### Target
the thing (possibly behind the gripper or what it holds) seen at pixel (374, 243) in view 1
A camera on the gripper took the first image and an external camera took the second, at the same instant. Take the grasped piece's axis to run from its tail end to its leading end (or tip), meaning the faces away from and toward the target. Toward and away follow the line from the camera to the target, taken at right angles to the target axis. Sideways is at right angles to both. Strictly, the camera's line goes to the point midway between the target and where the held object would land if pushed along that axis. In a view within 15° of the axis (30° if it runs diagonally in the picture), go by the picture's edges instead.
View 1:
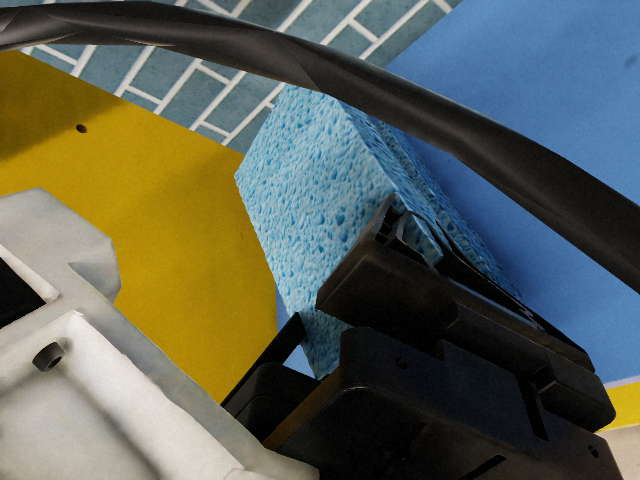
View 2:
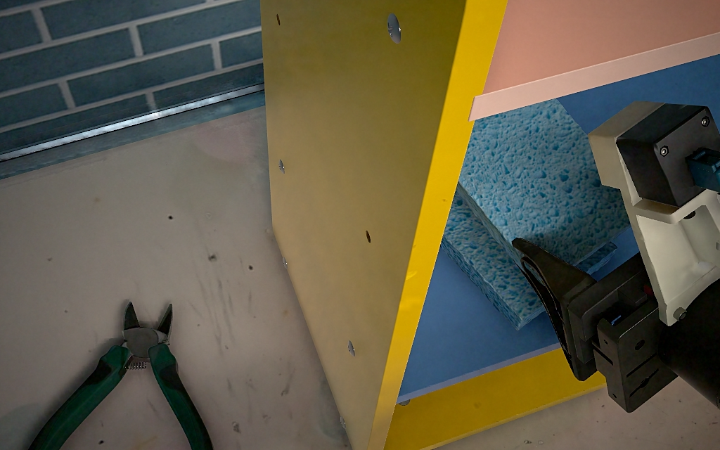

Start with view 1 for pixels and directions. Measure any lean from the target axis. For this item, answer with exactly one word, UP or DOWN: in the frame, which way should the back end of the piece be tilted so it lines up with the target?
UP
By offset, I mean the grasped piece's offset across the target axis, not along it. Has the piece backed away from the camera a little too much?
No
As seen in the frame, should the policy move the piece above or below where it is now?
Below
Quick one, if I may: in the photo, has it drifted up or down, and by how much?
Up, 7.4 mm
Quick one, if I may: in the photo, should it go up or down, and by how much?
Down, 7.4 mm
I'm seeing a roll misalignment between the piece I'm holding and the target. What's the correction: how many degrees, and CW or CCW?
2° CCW
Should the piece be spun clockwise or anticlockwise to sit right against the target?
anticlockwise
